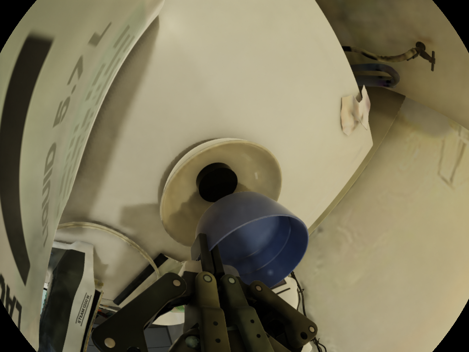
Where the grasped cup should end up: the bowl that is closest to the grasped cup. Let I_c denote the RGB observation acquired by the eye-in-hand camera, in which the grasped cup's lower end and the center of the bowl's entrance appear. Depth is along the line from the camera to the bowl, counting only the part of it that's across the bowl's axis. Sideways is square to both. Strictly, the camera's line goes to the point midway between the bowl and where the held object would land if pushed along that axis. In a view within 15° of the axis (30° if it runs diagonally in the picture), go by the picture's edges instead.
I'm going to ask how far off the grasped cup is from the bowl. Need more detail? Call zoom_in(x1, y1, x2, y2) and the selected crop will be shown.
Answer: zoom_in(90, 80, 340, 330)
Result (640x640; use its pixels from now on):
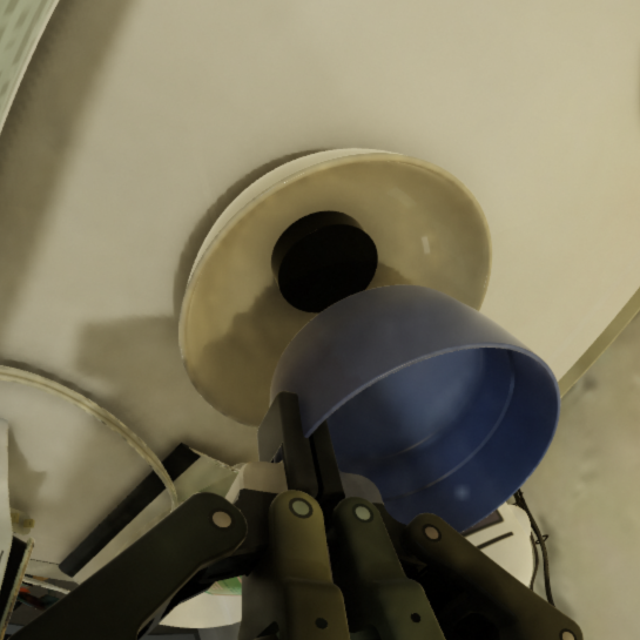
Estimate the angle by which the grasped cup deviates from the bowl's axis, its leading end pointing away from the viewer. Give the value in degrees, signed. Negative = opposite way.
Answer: 12
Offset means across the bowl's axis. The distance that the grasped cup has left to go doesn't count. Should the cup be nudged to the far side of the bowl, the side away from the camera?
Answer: No
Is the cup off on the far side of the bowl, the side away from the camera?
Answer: Yes
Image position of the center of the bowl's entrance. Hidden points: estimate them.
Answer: [352, 320]
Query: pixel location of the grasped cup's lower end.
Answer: [382, 383]
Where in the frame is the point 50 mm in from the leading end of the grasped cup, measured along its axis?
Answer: [433, 467]
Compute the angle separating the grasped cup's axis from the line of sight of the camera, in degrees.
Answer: 43 degrees
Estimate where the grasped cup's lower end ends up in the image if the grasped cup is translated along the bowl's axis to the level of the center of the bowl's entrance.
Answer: [365, 355]
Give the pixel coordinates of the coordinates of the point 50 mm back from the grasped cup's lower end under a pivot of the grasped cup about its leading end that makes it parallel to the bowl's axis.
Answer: [440, 478]
